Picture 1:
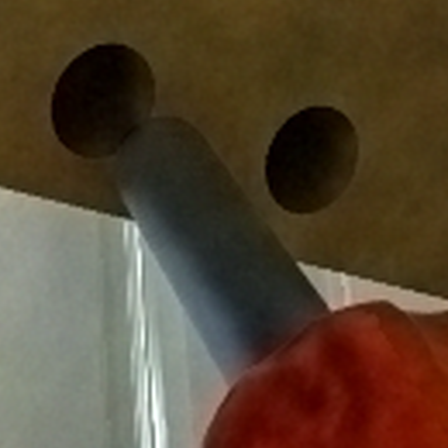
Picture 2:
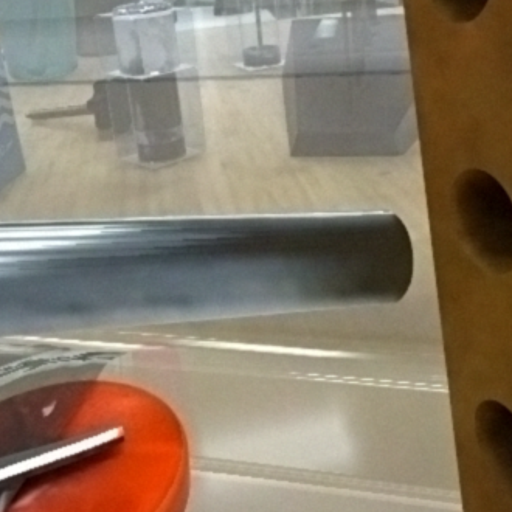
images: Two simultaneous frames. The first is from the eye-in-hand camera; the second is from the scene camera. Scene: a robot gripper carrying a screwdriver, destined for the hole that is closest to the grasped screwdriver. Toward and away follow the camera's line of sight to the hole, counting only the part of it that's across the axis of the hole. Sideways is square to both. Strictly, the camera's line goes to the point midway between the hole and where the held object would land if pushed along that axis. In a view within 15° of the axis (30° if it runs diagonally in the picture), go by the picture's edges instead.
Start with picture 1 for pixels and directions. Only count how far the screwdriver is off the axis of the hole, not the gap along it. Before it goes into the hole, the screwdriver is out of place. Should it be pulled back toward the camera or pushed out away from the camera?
Pulled back
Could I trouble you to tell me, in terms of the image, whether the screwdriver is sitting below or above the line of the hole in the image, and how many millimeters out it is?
Below, 0.6 mm
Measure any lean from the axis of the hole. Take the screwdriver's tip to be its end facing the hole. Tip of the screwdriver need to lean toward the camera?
Yes
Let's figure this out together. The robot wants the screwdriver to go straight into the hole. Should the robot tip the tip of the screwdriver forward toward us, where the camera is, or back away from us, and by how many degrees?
Forward toward us, 9 degrees.
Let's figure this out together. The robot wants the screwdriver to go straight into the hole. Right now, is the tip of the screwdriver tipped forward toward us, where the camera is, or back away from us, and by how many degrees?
Back away from us, 9 degrees.
